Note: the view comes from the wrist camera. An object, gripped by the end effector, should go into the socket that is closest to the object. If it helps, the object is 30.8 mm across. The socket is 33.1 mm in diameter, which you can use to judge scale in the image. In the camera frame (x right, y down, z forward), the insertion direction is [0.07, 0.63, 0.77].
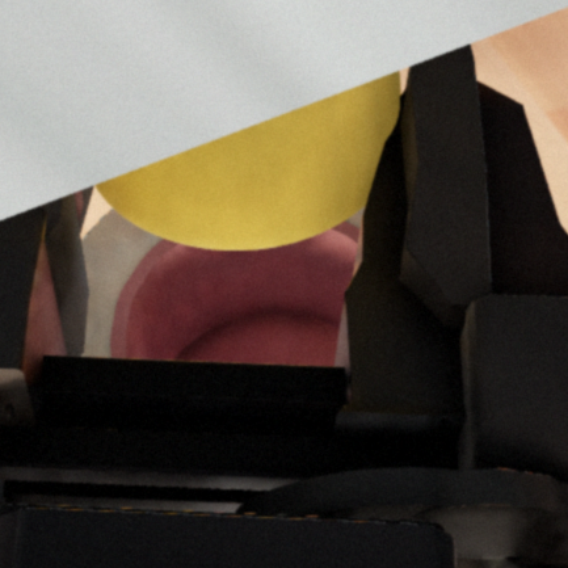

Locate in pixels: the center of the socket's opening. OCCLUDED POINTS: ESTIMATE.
(264, 330)
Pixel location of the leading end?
(242, 147)
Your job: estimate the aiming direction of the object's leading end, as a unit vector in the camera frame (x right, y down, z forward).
[0.06, 0.76, 0.65]
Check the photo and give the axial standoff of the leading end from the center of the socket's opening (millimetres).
41.8 mm
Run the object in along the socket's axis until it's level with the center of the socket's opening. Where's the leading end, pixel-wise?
(264, 359)
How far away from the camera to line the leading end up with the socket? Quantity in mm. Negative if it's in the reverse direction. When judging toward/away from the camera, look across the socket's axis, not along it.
+3.8
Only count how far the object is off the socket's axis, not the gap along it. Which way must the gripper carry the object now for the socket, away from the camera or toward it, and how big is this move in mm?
Away from the camera, 3.8 mm.
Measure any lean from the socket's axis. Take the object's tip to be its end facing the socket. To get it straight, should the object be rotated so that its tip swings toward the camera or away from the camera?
Away from the camera
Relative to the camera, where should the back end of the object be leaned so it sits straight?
Toward the camera
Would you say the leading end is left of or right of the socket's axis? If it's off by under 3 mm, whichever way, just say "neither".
neither
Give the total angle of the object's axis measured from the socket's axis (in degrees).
10 deg
